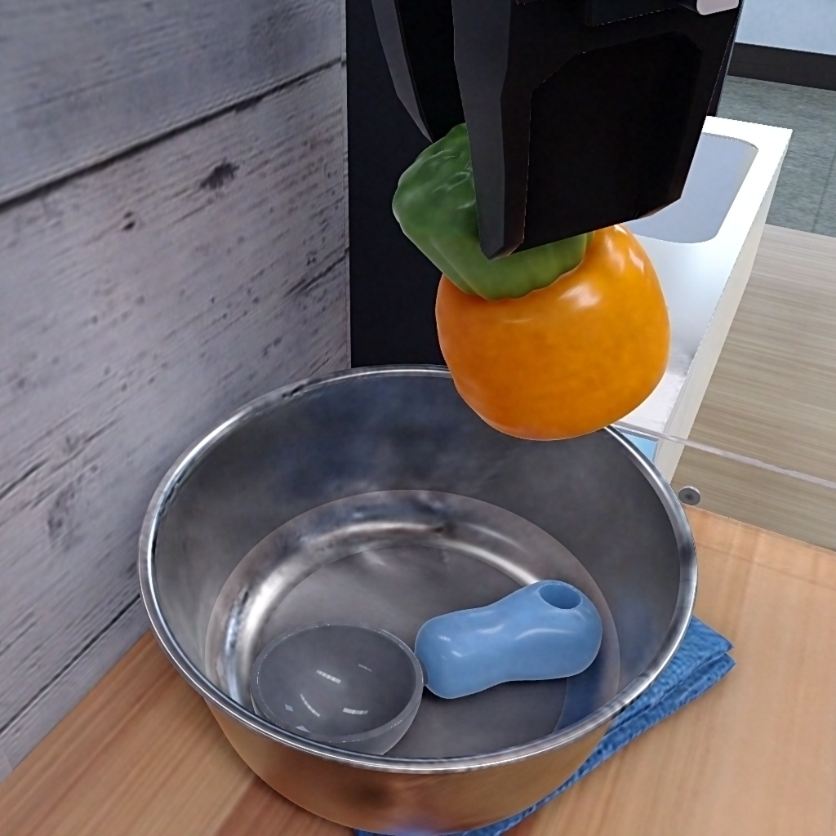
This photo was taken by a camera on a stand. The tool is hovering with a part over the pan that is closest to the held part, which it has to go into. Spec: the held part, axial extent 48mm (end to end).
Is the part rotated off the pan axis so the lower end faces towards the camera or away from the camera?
away
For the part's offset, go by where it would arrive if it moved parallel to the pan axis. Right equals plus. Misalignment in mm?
25 mm
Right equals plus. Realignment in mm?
-25 mm
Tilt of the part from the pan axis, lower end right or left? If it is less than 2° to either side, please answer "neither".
right
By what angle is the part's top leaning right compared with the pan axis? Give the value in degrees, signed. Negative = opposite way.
-22
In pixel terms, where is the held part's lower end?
(567, 371)
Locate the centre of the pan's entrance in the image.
(420, 517)
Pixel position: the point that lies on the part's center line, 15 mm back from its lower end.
(546, 310)
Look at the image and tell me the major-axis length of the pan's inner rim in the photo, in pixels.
531
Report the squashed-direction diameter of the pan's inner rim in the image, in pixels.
381
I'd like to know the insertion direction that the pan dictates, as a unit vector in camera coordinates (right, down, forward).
[-0.03, 0.80, 0.59]
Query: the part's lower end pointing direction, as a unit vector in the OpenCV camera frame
[0.36, 0.65, 0.66]
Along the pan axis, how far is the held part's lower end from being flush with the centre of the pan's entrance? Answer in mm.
39 mm
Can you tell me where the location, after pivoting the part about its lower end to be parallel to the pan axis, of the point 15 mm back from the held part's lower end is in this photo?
(579, 298)
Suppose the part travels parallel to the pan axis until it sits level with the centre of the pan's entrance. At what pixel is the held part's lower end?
(541, 528)
